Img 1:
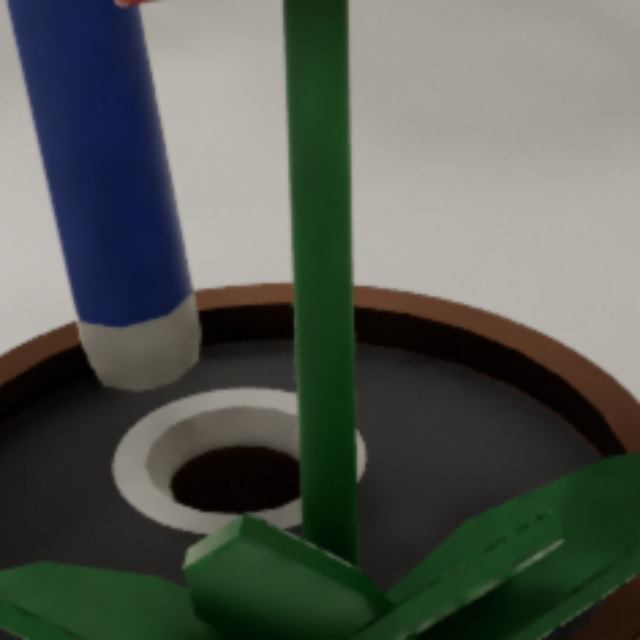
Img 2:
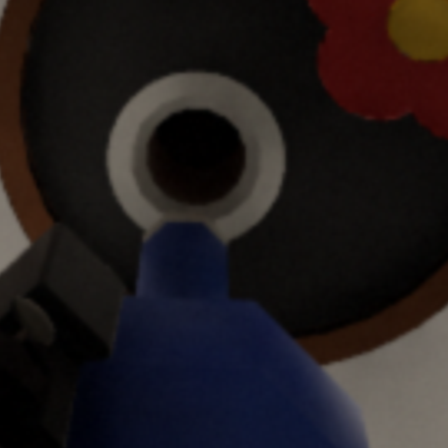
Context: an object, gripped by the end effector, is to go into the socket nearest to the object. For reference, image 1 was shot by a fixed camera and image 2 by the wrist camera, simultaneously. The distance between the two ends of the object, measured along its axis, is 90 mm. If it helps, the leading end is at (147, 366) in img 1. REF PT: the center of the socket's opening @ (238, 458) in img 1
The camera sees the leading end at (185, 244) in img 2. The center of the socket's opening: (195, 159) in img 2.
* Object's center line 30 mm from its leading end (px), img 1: (80, 45)
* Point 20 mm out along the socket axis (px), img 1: (227, 258)
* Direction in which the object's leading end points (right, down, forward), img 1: [0.19, 0.81, 0.55]
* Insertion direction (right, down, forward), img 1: [0.09, 0.78, 0.61]
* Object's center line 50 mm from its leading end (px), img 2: (176, 400)
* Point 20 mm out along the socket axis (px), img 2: (192, 183)
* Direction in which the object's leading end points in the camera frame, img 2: [0.13, -0.23, 0.97]
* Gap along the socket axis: 6.2 mm
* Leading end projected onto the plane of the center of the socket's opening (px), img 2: (186, 235)
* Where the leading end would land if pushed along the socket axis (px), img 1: (152, 424)

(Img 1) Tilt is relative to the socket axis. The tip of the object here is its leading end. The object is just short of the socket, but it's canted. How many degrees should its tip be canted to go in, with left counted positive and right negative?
+6°

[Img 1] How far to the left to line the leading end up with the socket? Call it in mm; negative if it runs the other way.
-7.4

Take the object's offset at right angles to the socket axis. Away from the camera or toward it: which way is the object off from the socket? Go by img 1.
away

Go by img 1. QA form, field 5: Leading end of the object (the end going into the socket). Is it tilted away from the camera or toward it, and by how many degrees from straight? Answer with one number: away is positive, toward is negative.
-4°

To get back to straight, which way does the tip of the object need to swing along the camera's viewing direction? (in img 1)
Away from the camera

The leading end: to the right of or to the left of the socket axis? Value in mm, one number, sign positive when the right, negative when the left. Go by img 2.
-1.0

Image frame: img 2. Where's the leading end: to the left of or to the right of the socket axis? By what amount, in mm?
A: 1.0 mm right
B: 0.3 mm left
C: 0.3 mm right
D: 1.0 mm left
D

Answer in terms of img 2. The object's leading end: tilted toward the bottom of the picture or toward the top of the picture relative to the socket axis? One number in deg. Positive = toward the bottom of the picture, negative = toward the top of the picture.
-7

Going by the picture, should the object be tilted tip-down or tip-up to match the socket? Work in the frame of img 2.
tip-down
